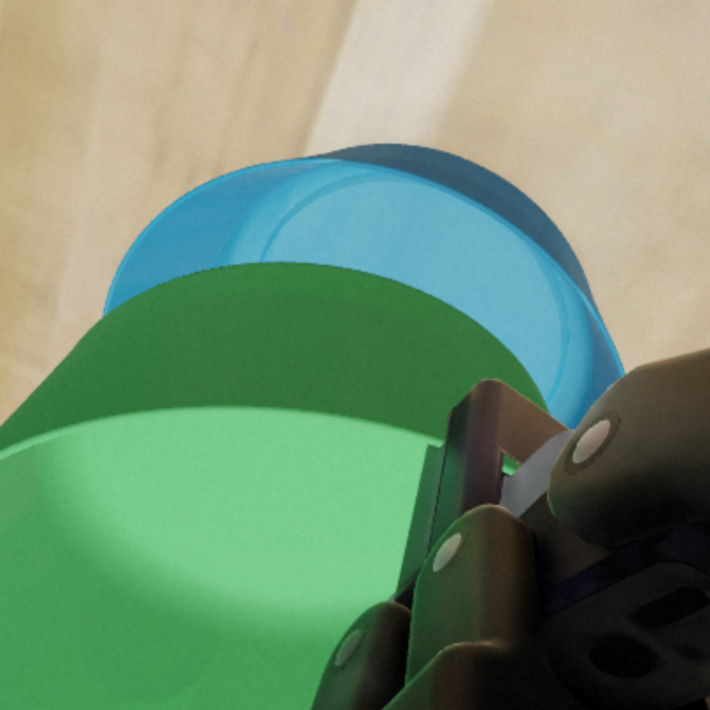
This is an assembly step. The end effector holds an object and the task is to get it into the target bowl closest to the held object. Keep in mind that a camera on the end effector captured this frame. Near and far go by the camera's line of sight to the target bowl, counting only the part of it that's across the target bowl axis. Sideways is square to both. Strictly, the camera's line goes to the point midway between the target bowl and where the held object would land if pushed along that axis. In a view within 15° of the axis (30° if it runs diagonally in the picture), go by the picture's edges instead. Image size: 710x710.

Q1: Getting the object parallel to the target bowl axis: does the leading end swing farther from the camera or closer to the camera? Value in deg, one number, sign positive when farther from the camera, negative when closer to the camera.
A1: +4
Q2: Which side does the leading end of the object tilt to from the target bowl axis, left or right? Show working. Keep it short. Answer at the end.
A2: Leading end at (307, 459)
30 mm back along its center line: (291, 584)
If it were straight, that would be at (250, 559)
The difference has a component of 48.6 px right
At about 5.76 px/mm, that's 48.6 / 5.76 = 8.4 mm
Its tail end leans asin(8.4 / 30) = 16° that way, so its leading end points left
Answer: Left
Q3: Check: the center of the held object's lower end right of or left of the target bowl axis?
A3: Left
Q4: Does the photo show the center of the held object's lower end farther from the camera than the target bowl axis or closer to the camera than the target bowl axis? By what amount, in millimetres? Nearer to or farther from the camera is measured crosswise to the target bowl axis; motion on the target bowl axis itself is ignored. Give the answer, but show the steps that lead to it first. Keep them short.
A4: Leading end at (307, 459), target bowl at (353, 430)
Gap along the axis ≈ 20.9 mm
Pushed straight in, it lands at (339, 403)
Its miss has a component of 16.4 px closer to the camera
Scale that way ≈ 3.64 px/mm
Offset = 16.4 / 3.64 = 4.5 mm
Answer: Closer, 4.5 mm
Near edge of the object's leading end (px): (408, 279)
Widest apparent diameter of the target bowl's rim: 543 px
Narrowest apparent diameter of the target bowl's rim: 429 px
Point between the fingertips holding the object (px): (523, 450)
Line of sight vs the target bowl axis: 38 degrees
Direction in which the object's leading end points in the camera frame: [0.02, -0.72, 0.69]
